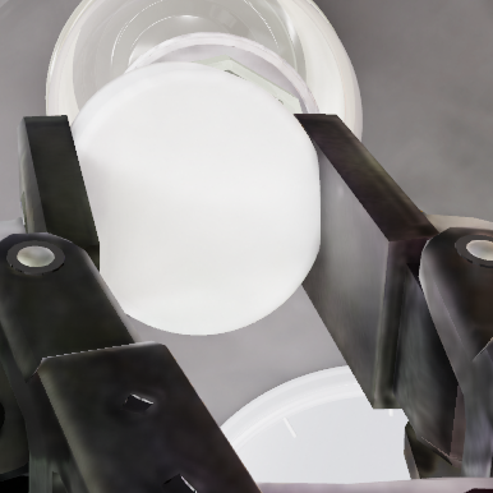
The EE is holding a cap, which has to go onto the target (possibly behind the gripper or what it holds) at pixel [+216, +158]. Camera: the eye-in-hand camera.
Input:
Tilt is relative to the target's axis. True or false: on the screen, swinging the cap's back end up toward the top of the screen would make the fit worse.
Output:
True
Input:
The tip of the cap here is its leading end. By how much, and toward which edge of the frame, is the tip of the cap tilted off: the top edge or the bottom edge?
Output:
2° toward the bottom edge
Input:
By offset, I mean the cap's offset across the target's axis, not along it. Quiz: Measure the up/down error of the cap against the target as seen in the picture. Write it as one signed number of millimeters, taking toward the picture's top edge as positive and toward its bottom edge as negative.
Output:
-3 mm
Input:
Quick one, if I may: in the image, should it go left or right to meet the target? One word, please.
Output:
right
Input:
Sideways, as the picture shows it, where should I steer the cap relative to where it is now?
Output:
Further right
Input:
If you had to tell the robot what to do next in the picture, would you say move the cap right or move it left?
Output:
I'd say move it right.
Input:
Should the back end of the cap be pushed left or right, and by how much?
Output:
Left, 8°
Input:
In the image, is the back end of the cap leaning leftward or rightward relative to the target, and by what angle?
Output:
Rightward, 8°
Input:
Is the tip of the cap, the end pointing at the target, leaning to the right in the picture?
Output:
No
